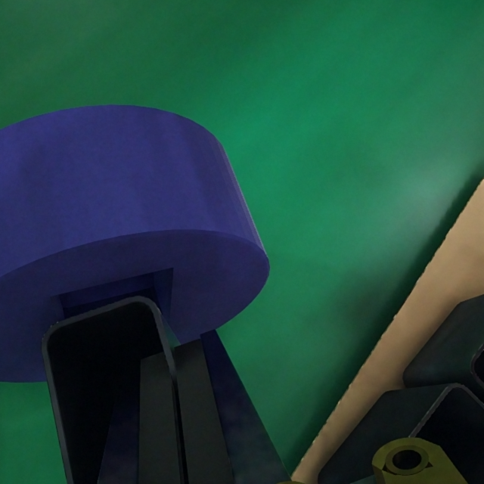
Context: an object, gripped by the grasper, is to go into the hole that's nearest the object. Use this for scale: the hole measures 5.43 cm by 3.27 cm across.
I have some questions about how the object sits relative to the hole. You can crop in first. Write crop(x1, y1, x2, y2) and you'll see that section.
crop(0, 170, 270, 440)
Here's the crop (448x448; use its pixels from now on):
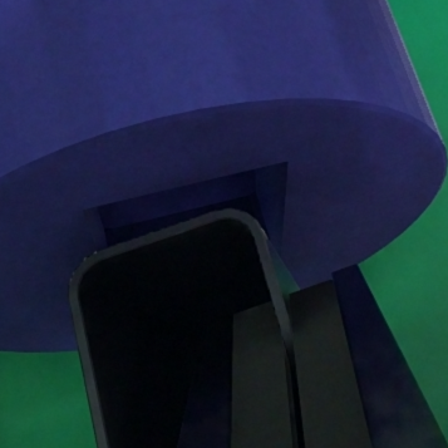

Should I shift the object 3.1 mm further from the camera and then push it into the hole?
No. Roll the object 12 deg clockwise, as seen from its back end. Then make that move, and slide it straight in.
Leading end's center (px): [200, 274]
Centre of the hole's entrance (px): [196, 248]
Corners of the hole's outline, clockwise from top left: [82, 209], [288, 160], [279, 276], [122, 318]
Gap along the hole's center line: 6.3 mm
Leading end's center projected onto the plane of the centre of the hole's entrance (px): [192, 242]
